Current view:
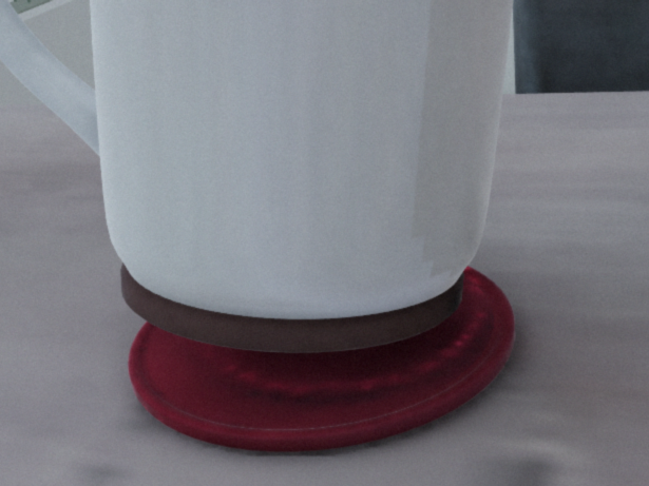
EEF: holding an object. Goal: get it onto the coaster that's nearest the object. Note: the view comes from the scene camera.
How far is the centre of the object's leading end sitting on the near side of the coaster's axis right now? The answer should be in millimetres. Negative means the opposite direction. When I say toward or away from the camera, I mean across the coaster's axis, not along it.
0.2
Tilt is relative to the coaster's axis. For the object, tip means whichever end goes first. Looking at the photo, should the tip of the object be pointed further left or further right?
It should be pointed further right.
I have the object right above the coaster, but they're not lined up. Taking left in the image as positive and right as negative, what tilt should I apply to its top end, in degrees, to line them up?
9°
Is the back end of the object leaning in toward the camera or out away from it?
away
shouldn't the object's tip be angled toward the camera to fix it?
no
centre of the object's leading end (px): (291, 286)
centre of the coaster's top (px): (317, 324)
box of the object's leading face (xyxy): [122, 237, 461, 355]
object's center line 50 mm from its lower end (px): (295, 59)
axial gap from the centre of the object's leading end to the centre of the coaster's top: 10.6 mm
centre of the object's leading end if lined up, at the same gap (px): (311, 283)
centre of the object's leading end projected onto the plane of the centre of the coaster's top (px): (298, 327)
